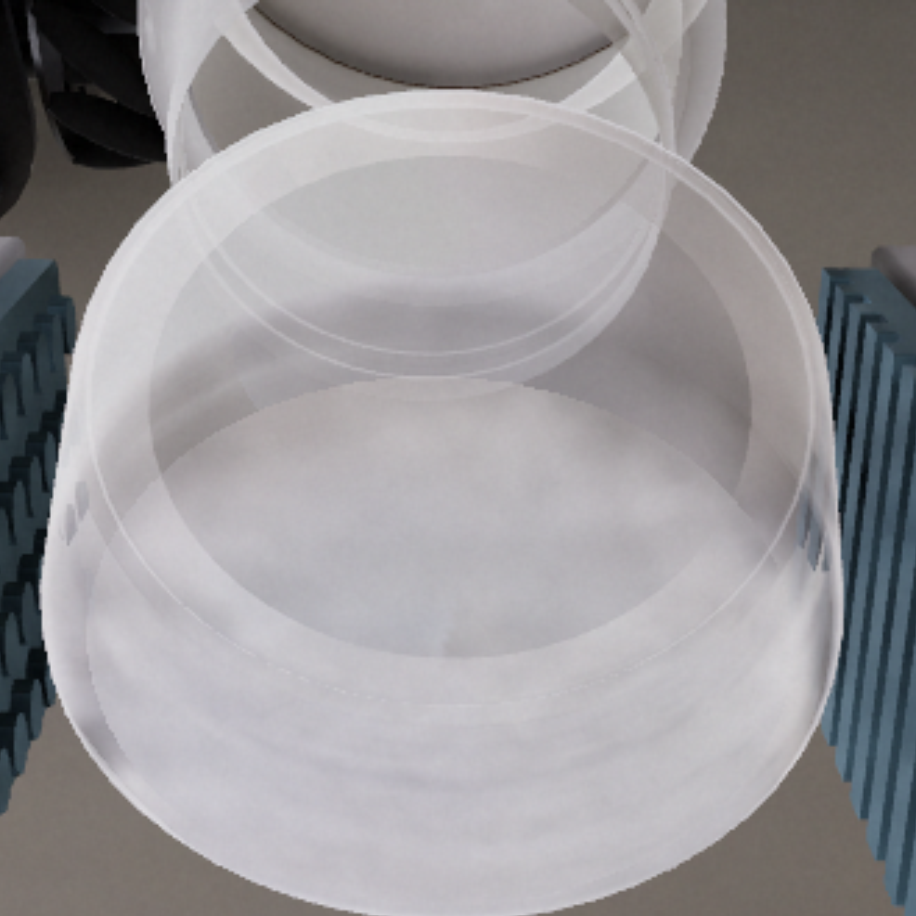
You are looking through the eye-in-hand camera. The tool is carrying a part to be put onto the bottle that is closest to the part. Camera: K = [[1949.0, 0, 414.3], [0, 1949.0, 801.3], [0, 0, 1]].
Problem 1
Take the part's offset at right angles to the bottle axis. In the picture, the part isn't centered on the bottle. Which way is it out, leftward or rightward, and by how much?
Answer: Rightward, 2.8 mm

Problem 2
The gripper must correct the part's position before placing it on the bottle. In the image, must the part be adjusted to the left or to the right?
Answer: To the left
